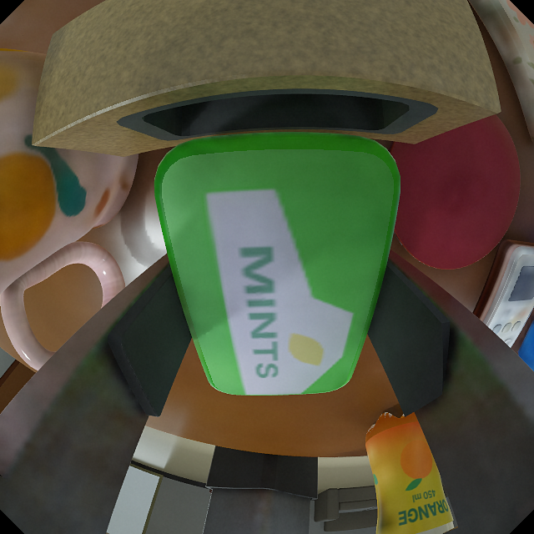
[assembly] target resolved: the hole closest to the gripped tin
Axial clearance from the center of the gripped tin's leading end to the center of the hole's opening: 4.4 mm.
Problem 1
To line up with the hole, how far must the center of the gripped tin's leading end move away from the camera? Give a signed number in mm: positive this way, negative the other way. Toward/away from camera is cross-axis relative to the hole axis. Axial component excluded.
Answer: 0

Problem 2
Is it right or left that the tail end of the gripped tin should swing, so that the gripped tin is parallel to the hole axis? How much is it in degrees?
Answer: 0 degrees

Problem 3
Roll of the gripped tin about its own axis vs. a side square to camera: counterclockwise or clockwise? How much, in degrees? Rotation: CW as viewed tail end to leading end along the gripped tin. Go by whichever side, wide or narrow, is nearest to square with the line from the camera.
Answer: 1 degree clockwise

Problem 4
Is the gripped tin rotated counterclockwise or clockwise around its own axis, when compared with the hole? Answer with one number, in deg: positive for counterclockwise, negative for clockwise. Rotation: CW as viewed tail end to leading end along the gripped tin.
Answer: -5

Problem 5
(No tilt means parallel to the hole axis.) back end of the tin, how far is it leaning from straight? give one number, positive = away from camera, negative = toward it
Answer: +16°
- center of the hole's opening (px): [274, 113]
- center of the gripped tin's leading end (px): [276, 132]
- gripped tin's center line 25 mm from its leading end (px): [278, 236]
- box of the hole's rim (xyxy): [135, 105, 416, 137]
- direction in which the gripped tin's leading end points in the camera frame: [-0.04, -0.85, -0.52]
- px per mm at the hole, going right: 4.6
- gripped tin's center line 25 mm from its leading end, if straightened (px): [278, 245]
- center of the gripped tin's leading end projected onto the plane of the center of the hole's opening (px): [275, 114]
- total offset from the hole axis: 0 mm
